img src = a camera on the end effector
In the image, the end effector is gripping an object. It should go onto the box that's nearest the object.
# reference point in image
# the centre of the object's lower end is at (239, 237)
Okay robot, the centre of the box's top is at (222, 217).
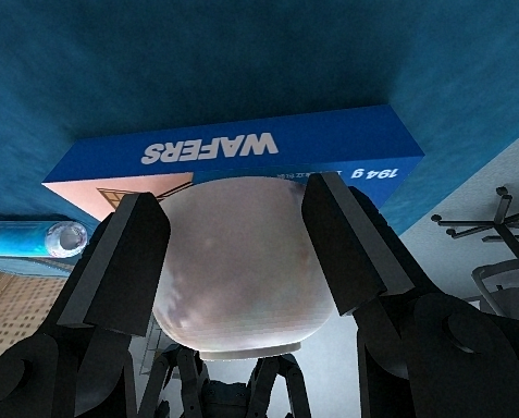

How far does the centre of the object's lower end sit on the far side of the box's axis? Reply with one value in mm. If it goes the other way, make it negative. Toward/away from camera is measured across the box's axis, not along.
-8.4

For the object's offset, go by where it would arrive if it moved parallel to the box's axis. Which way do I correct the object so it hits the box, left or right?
left

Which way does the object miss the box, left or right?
right
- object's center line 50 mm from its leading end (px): (247, 325)
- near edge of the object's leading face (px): (251, 175)
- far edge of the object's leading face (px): (233, 264)
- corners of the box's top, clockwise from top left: (39, 183), (428, 153), (353, 242), (135, 244)
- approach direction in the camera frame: [0.06, -0.84, 0.54]
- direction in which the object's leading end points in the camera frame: [-0.08, -0.84, 0.54]
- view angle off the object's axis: 66°
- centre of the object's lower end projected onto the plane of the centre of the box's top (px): (240, 213)
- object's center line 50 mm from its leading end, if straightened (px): (233, 325)
